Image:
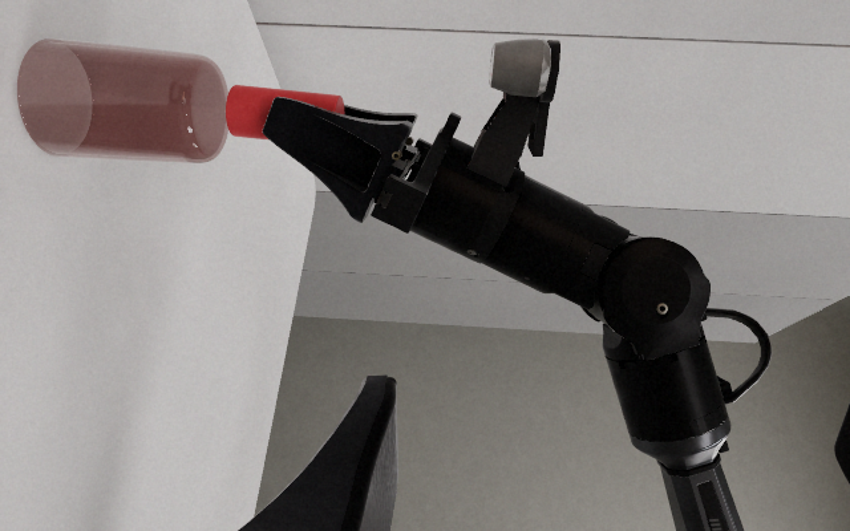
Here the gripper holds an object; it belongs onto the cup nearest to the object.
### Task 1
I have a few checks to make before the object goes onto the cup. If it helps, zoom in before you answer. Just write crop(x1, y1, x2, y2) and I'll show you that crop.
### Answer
crop(150, 0, 340, 190)
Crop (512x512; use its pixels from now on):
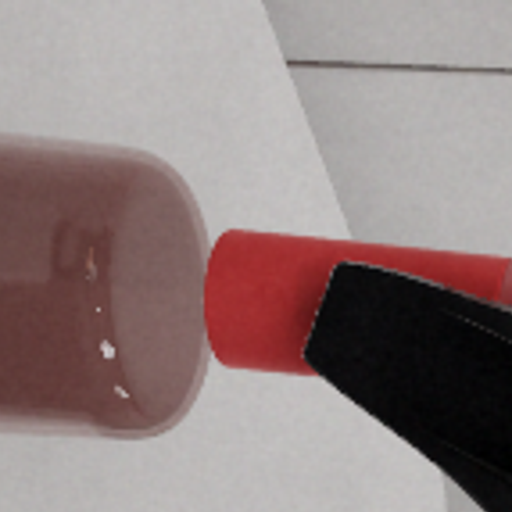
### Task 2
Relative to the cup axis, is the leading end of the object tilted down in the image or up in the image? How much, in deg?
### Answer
1° up
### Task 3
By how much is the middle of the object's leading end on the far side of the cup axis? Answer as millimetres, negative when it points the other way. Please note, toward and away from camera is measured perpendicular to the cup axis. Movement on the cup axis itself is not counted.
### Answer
-11
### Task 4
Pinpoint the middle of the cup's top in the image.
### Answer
(168, 299)
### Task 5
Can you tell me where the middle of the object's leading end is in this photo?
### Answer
(229, 298)
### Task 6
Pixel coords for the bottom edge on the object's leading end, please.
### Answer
(227, 368)
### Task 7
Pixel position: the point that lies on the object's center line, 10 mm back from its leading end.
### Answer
(276, 303)
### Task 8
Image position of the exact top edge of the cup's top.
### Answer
(168, 163)
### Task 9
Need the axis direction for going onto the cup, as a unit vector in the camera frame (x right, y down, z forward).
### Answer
[-0.99, -0.09, 0.06]
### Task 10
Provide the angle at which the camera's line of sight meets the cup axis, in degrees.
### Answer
67
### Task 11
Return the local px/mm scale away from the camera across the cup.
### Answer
2.0
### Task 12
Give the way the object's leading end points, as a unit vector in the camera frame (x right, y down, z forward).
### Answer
[-0.99, -0.11, 0.05]
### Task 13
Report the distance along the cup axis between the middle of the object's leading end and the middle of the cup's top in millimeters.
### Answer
18 mm
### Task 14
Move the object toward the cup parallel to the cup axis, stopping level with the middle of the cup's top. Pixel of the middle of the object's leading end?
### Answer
(145, 292)
